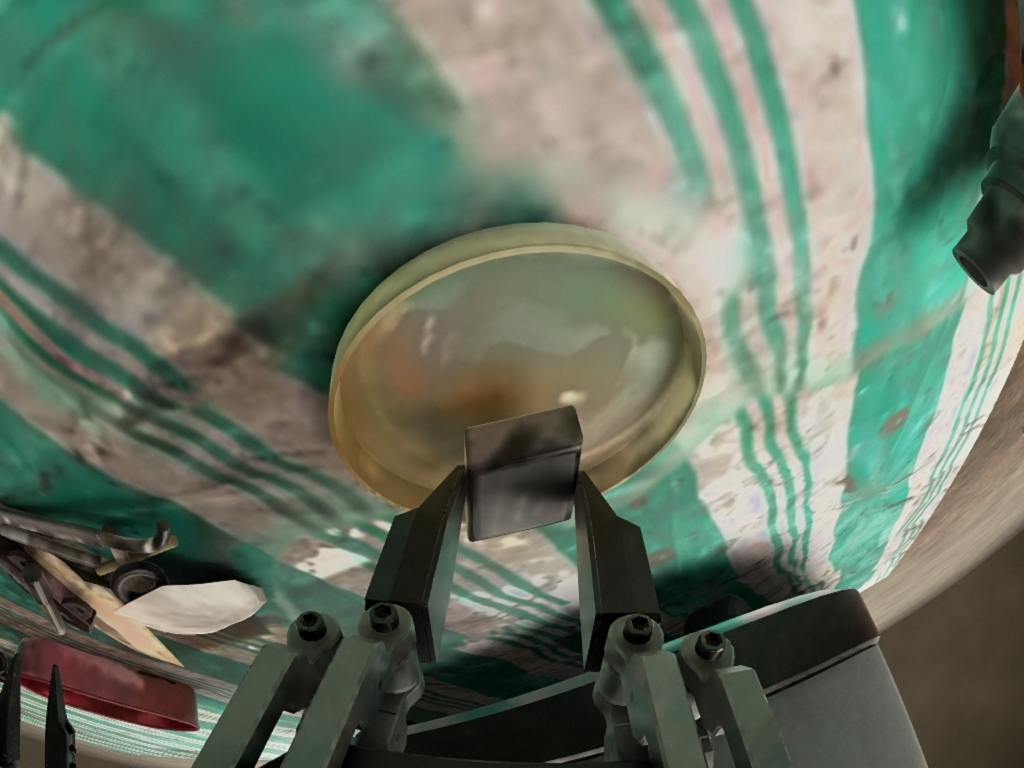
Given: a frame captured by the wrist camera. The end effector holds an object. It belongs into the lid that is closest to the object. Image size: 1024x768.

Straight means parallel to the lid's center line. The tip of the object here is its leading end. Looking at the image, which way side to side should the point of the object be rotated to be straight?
Left

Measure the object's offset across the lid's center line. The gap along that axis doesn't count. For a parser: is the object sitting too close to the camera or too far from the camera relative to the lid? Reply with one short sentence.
It is too far from the camera.

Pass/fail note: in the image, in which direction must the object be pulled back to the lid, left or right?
Right

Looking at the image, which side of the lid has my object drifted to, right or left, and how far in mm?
Left, 6.8 mm
